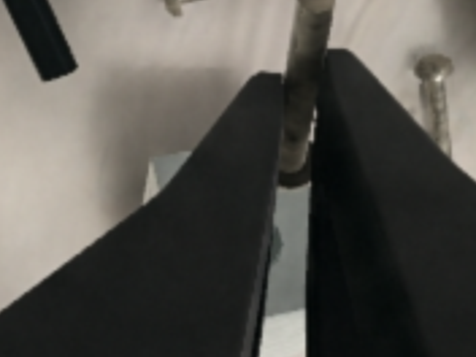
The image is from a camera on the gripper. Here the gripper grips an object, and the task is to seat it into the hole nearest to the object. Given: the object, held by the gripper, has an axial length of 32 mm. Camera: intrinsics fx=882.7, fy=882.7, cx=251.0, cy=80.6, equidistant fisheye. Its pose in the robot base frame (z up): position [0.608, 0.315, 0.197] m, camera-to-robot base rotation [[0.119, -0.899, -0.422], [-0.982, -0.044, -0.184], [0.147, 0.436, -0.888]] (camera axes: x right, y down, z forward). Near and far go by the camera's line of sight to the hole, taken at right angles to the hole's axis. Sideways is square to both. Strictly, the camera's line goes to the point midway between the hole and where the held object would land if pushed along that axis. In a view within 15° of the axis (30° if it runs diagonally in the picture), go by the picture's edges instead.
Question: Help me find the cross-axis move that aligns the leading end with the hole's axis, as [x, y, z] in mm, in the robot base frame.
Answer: [1.6, -1.2, -2.4]
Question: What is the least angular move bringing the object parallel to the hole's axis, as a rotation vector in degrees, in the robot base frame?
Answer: [4, -3, -6]
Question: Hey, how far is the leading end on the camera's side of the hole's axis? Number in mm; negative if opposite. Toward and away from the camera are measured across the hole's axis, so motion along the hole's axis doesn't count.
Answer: 3.1
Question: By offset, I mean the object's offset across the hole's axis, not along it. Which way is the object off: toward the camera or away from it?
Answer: Toward the camera, 3.1 mm.
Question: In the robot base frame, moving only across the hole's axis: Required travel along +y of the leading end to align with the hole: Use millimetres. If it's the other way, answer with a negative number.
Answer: -1.2
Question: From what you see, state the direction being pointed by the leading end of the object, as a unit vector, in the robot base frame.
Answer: [-0.86, -0.13, -0.49]
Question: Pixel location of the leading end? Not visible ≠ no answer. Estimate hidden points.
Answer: (287, 169)
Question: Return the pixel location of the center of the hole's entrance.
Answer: (248, 242)
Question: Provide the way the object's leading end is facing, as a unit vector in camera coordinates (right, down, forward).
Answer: [-0.05, 0.57, 0.82]
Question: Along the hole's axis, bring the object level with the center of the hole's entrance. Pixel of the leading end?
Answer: (242, 259)
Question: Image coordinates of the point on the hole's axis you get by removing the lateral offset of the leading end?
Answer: (294, 148)
